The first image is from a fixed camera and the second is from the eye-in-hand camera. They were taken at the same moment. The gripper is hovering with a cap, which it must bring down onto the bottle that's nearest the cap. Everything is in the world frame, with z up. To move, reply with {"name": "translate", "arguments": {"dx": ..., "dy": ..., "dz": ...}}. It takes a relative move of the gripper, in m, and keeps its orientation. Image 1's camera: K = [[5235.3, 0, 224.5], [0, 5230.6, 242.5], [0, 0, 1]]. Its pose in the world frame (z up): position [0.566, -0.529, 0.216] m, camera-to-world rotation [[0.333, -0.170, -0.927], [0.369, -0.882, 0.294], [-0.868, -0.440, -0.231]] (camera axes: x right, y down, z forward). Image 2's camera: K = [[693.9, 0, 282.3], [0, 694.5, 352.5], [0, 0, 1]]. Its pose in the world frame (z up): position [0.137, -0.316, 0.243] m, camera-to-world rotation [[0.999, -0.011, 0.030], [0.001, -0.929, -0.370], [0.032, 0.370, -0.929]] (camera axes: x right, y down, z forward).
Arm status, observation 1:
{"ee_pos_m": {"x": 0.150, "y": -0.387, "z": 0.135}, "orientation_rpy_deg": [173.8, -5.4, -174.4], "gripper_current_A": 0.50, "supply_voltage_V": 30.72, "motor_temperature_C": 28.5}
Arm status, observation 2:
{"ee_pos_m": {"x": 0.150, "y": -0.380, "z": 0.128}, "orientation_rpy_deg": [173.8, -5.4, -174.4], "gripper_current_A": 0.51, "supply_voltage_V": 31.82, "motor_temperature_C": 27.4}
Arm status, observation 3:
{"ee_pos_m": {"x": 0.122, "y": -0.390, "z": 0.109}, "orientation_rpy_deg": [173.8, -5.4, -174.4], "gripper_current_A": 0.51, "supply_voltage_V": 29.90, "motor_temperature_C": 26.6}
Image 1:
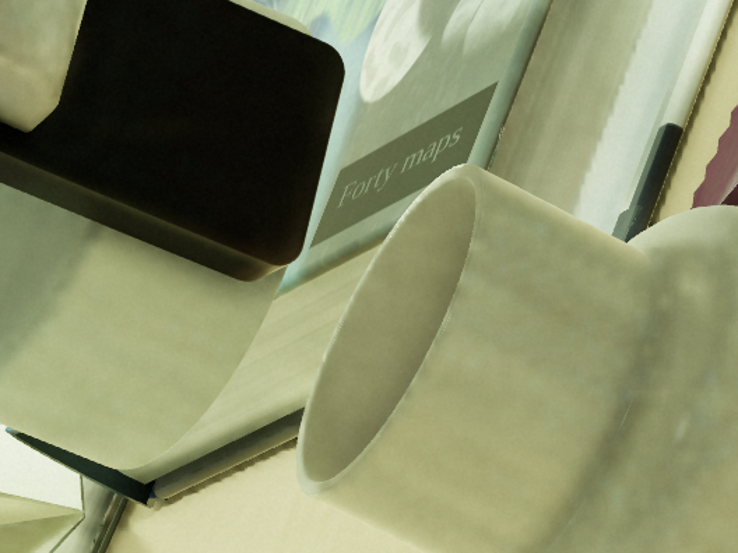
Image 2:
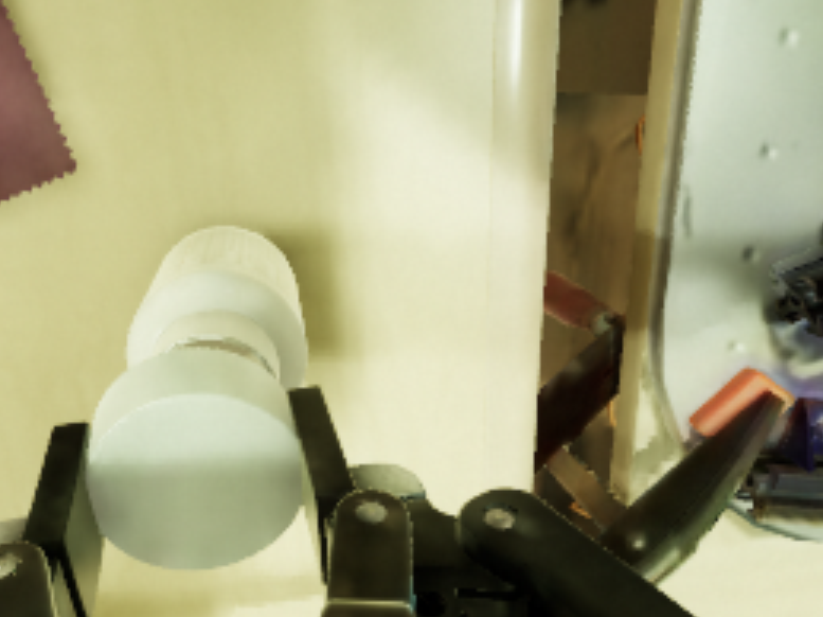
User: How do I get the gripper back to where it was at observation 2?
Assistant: {"name": "translate", "arguments": {"dx": 0.028, "dy": 0.010, "dz": 0.019}}
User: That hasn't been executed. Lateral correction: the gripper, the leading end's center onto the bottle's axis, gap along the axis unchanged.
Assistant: {"name": "translate", "arguments": {"dx": 0.002, "dy": 0.000, "dz": 0.000}}
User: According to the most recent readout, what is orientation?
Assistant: [173.8, -5.4, -174.4]
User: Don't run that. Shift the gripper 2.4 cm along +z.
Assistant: {"name": "translate", "arguments": {"dx": 0.000, "dy": 0.000, "dz": 0.024}}
